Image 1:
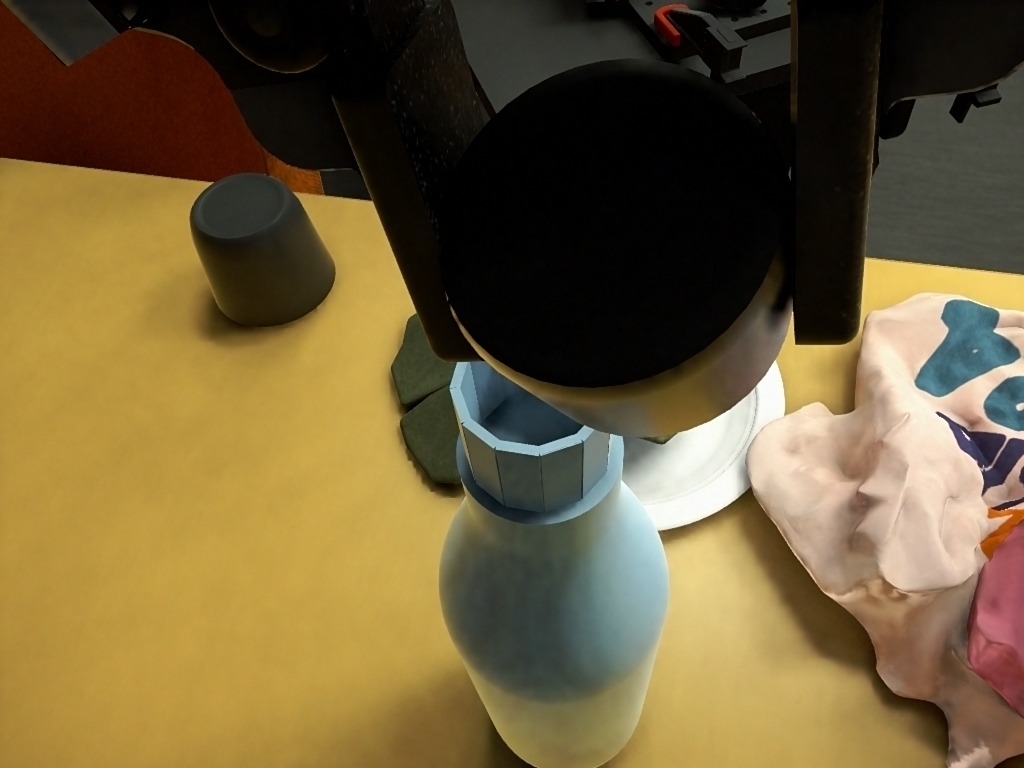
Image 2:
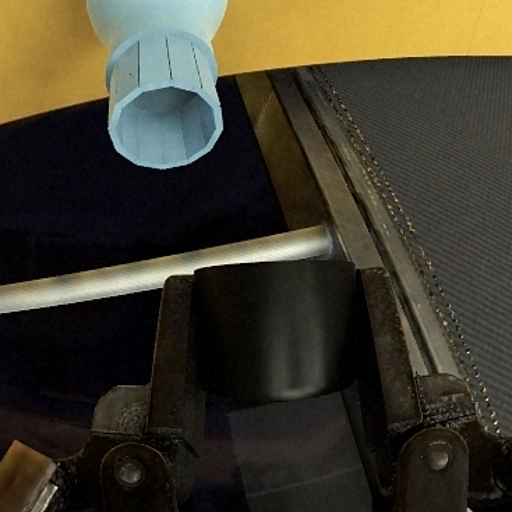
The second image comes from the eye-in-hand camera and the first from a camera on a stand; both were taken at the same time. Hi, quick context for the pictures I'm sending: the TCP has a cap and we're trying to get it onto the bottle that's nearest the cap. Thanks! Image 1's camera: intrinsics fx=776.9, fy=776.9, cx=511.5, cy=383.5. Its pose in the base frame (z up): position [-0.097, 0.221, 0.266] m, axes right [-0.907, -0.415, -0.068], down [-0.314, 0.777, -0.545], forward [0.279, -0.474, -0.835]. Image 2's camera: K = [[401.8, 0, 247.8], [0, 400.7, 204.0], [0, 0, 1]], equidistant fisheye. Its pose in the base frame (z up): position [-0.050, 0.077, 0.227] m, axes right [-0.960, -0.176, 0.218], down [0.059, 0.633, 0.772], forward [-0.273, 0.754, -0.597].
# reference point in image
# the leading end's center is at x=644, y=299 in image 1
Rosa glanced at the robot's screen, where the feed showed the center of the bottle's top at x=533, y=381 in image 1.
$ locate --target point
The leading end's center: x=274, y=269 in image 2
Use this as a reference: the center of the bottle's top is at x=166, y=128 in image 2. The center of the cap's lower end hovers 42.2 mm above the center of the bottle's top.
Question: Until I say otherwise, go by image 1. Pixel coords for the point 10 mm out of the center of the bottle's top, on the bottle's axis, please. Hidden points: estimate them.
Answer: x=530, y=351

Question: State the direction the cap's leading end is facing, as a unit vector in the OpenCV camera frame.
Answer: [0.32, 0.19, 0.93]

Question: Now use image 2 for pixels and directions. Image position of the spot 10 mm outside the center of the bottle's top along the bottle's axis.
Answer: x=169, y=153

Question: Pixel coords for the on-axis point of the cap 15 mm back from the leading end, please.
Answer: x=277, y=332

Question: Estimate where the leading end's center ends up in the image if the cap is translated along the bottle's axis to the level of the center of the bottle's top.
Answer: x=237, y=145

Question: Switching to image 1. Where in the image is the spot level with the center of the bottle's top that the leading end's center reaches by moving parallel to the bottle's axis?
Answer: x=626, y=449

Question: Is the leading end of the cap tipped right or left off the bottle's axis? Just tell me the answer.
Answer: Right

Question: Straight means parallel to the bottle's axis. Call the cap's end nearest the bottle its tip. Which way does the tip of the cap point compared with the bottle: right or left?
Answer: Right

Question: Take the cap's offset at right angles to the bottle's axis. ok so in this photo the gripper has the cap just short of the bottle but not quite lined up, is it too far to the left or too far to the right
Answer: too far to the right

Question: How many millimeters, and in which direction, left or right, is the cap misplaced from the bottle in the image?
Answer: 17.3 mm, right

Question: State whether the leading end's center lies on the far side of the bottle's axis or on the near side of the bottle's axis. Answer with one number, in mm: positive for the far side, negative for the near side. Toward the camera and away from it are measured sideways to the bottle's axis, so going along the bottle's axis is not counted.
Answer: -14.4

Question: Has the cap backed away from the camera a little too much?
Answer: No

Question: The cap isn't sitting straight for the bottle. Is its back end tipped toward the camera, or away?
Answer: Toward

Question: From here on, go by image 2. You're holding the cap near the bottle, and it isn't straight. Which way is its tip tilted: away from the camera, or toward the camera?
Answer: toward

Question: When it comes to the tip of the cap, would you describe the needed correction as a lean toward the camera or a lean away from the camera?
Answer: Away

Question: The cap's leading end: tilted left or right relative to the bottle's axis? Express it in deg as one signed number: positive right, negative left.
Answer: 11

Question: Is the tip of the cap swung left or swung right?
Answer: It's swung right.

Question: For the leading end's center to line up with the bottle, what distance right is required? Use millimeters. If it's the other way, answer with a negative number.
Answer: -18.8

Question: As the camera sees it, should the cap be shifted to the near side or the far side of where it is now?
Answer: the near side

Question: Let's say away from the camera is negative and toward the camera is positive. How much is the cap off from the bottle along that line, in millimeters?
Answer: -12.2 mm
